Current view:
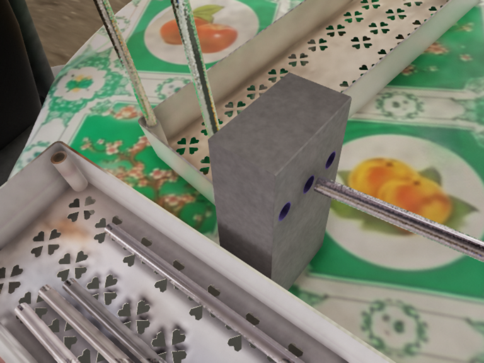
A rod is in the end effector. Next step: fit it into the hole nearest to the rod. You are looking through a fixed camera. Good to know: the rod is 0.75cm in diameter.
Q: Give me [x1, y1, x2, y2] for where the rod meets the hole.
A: [270, 130, 370, 230]
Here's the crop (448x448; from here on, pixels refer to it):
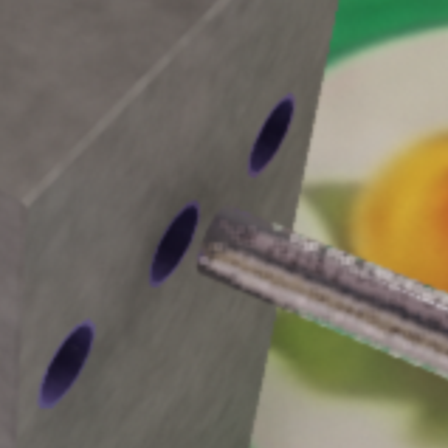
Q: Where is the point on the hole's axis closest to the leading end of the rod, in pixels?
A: x=214, y=264
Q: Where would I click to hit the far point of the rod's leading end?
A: x=223, y=244
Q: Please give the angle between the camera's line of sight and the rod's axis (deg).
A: 73.3
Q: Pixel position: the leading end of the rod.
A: x=214, y=239
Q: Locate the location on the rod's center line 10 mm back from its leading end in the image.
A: x=304, y=277
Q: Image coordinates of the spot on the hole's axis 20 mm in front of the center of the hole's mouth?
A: x=345, y=332
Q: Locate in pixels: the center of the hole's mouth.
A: x=174, y=244
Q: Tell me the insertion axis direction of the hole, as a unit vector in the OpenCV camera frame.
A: [-0.79, -0.44, 0.43]
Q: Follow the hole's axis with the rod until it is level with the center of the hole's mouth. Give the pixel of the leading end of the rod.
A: x=173, y=219
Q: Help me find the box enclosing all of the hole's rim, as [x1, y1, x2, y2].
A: [151, 206, 197, 282]
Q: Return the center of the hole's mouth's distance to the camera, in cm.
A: 20.3 cm
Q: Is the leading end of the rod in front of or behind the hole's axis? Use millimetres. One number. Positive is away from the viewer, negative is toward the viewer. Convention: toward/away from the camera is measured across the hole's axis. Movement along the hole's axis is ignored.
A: -4.2
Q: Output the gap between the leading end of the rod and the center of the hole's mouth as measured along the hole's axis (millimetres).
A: 4.8
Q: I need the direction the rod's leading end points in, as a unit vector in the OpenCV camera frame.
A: [-0.82, -0.37, 0.44]
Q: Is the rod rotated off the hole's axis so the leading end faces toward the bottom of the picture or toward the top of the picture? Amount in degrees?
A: 4.6 deg down
